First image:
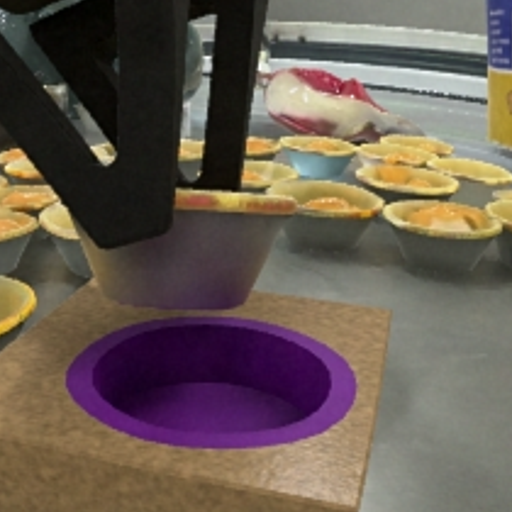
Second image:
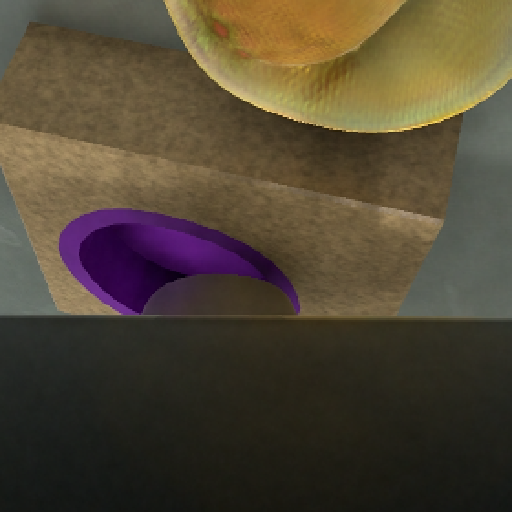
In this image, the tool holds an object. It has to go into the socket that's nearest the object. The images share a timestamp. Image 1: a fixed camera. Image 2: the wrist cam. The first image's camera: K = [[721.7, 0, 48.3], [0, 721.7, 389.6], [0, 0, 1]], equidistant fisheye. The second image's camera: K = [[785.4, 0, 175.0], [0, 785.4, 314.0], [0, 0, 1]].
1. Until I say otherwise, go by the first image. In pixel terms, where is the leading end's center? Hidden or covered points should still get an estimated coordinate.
(173, 302)
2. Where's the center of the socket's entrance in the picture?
(212, 372)
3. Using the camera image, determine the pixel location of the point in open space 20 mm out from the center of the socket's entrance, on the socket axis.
(214, 279)
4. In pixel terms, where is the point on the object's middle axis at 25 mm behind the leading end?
(177, 188)
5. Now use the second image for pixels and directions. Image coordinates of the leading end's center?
(217, 306)
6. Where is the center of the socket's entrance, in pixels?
(175, 283)
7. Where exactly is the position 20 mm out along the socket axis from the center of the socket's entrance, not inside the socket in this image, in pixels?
(150, 359)
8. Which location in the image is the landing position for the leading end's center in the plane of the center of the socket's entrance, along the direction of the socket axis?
(228, 270)
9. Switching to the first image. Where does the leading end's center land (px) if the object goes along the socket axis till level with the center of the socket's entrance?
(173, 339)
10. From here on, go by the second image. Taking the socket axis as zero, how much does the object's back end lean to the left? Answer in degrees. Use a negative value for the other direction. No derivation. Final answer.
-14.8
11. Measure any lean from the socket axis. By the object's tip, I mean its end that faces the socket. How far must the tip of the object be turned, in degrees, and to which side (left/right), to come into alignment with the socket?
14.8 degrees, right
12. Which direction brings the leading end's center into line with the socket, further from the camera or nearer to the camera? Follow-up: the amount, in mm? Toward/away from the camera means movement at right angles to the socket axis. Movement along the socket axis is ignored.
Further, 14 mm
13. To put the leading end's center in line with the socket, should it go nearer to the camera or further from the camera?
Further
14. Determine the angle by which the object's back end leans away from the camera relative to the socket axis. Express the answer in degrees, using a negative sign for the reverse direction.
-4.1
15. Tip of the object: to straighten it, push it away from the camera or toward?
Toward
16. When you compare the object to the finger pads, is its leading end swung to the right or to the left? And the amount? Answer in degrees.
Can't tell exactly from this view: probably between 56.0 degrees left and 29.0 degrees right. I'd look again from closer, or from another side.
